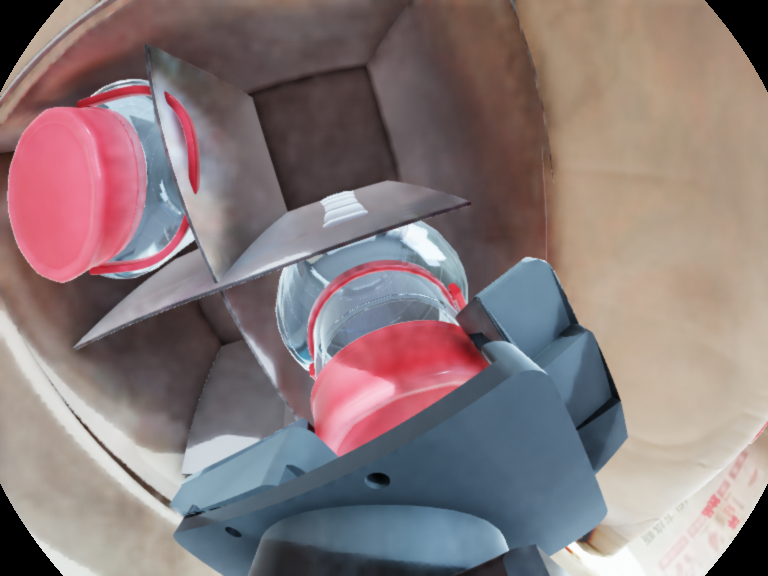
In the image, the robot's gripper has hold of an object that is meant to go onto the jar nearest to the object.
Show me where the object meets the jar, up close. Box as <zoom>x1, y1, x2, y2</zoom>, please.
<zoom>260, 240, 510, 490</zoom>
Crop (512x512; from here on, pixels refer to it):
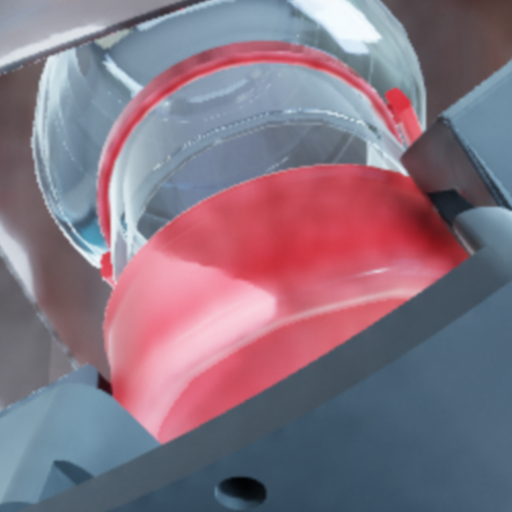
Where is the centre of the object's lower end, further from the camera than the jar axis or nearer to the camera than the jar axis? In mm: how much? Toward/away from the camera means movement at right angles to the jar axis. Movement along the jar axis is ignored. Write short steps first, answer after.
Leading end at (296, 320), jar at (280, 261)
Gap along the axis ≈ 15.3 mm
Pushed straight on, it lands at (284, 286)
Its miss has a component of 24.8 px further from the camera
Scale that way ≈ 2.39 px/mm
Offset = 24.8 / 2.39 = 10.4 mm
Final answer: 10.4 mm further
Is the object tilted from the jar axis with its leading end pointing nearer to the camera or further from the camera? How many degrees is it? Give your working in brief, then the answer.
If it were straight, the object would be seen about 47° from end-on
It's seen about 51° from end-on
Its tail end leans 51 - 47 = 4° further from the camera, so its leading end points nearer to the camera
Final answer: 4° nearer
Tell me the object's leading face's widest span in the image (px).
377
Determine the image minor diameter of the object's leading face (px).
242
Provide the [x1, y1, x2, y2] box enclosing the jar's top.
[114, 113, 431, 369]
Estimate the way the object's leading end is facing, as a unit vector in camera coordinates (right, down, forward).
[-0.22, -0.46, 0.86]
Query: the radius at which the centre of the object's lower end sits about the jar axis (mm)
10.5
